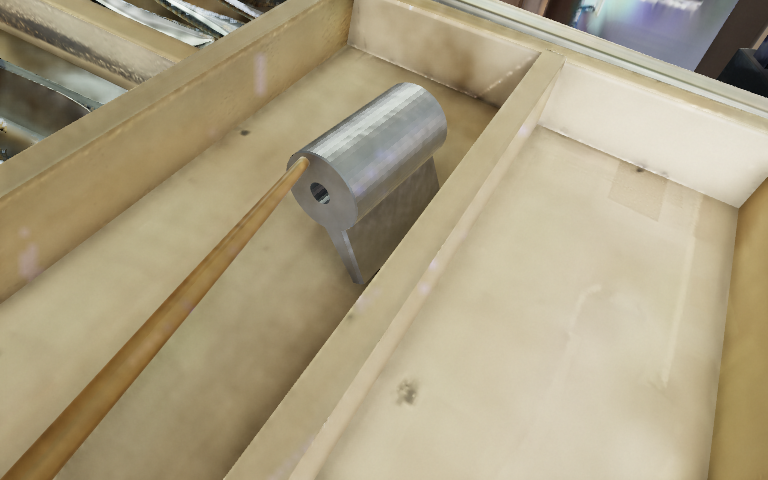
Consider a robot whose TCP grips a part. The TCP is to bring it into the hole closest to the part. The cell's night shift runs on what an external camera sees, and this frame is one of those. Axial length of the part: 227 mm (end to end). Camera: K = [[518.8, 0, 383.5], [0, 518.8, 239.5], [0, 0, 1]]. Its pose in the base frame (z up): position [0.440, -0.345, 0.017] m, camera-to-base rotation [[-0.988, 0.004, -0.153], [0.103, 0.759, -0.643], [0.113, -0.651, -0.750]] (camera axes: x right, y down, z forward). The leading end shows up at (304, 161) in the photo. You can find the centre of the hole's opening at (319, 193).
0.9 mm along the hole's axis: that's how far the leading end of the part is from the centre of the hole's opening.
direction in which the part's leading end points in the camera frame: [0.45, -0.69, 0.57]
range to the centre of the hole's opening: 14.7 cm
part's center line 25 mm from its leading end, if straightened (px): (234, 211)
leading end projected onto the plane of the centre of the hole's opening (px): (307, 159)
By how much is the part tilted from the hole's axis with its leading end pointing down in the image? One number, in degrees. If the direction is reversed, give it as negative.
-11
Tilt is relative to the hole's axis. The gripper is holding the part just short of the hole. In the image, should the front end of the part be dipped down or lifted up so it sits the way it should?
down
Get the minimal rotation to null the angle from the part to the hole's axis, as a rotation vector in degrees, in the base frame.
[3, -3, -10]
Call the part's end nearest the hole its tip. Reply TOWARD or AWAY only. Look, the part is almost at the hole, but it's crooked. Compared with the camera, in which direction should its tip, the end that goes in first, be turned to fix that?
TOWARD
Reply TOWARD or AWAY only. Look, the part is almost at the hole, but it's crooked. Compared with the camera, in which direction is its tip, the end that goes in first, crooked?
AWAY
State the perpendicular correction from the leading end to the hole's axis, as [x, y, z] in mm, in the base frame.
[-3.5, 3.2, -9.4]
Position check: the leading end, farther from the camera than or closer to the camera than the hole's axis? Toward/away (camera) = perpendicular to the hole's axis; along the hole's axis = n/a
closer
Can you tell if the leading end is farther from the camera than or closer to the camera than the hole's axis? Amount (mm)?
5.0 mm closer
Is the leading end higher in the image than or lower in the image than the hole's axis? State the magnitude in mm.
9.3 mm higher
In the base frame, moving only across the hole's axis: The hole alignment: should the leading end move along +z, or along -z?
-z
